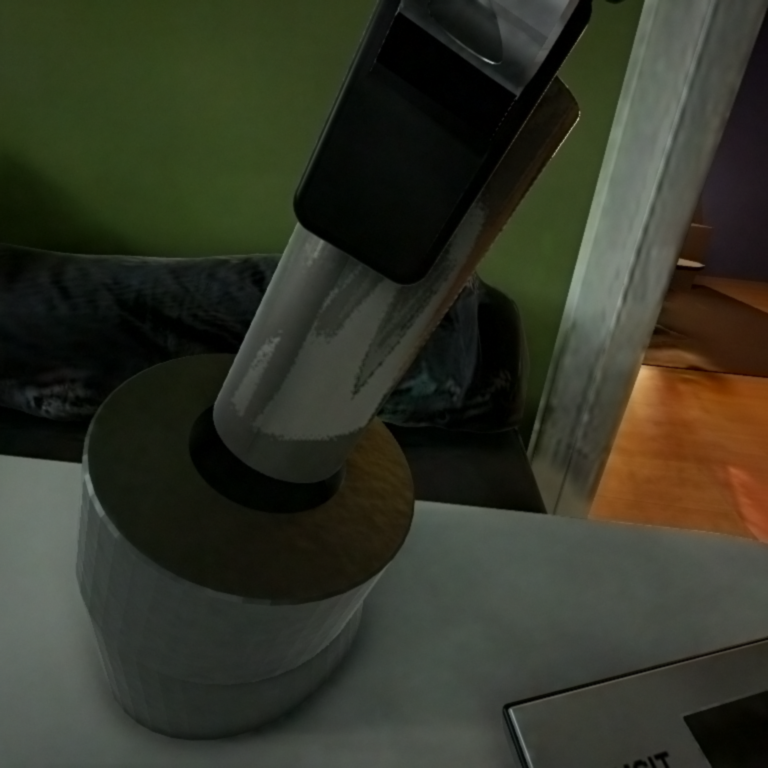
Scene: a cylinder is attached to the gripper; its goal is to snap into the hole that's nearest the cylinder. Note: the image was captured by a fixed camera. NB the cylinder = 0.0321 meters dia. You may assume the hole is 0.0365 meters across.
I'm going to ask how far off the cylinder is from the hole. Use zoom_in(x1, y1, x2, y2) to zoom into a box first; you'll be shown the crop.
zoom_in(70, 200, 460, 590)
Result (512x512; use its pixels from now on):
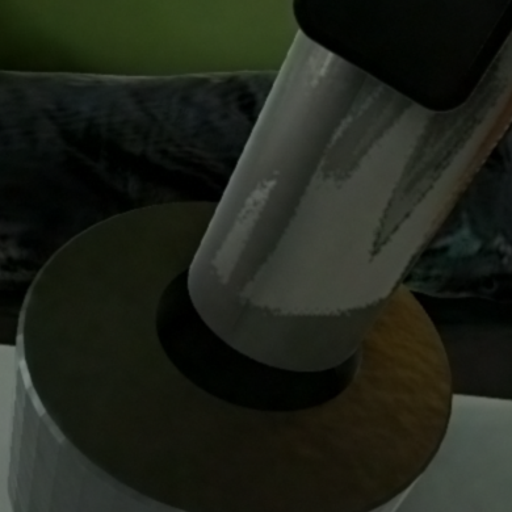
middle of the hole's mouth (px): x=266, y=325
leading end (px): x=278, y=302
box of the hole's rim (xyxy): [156, 257, 362, 410]
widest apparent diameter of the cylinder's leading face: 185 px
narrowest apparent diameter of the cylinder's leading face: 114 px
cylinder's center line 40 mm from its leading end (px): x=386, y=111
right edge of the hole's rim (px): x=362, y=359
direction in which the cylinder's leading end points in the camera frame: [-0.50, 0.75, 0.44]
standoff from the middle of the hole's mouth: 0.0039 m
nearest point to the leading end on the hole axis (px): x=272, y=309
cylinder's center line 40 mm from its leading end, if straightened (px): x=357, y=103
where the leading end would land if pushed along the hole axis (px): x=272, y=317

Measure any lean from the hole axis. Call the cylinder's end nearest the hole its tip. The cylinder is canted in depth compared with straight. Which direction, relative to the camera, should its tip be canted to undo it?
Away from the camera

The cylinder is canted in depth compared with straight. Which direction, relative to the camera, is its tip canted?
Toward the camera

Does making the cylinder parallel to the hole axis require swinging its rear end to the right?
no

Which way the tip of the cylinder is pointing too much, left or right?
It points too much to the left.

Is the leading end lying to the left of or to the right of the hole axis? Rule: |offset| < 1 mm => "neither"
neither

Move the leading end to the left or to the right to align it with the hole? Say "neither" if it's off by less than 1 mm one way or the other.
neither

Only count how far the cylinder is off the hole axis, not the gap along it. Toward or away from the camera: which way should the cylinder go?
Toward the camera

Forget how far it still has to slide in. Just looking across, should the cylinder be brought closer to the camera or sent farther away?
closer
